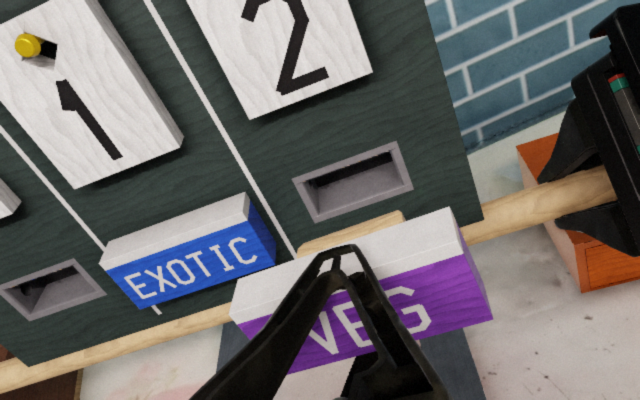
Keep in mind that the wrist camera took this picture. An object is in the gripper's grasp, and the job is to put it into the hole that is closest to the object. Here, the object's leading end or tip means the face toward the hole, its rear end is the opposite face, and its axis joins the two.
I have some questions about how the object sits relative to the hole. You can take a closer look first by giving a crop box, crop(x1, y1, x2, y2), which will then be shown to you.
crop(150, 0, 470, 320)
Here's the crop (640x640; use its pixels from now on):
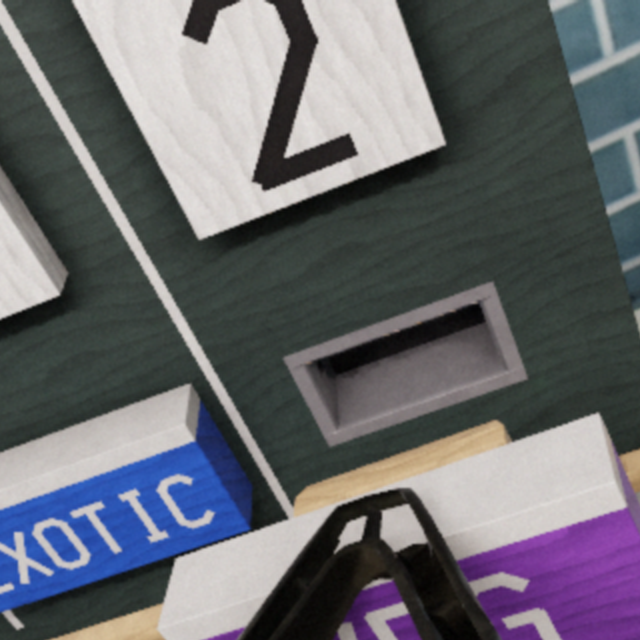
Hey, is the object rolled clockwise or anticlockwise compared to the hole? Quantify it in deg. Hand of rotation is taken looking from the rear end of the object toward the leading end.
Anticlockwise, 5 deg
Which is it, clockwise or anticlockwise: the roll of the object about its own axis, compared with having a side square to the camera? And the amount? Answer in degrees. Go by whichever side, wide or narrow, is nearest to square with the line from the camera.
Anticlockwise, 24 deg
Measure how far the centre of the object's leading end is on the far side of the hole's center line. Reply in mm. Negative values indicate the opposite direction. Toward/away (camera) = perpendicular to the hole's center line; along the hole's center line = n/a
-11.0
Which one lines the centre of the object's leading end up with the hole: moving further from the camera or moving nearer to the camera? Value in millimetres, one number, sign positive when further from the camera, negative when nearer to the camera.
11.0
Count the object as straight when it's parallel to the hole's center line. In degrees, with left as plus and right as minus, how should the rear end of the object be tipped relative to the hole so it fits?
-6°
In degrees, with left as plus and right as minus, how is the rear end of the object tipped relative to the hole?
+6°
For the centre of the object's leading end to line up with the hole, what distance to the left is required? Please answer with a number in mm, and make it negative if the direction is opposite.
-1.7
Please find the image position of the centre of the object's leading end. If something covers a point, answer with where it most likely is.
(416, 483)
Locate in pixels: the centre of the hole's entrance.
(406, 368)
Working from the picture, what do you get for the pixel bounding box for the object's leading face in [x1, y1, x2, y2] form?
[303, 415, 532, 544]
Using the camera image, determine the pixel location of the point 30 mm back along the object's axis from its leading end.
(416, 605)
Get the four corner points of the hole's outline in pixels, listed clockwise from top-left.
(305, 364), (480, 301), (506, 371), (338, 429)
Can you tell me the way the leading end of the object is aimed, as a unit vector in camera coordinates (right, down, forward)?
[0.06, -0.58, 0.81]
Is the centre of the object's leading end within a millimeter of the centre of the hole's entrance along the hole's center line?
No
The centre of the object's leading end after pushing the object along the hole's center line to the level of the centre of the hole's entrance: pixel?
(392, 329)
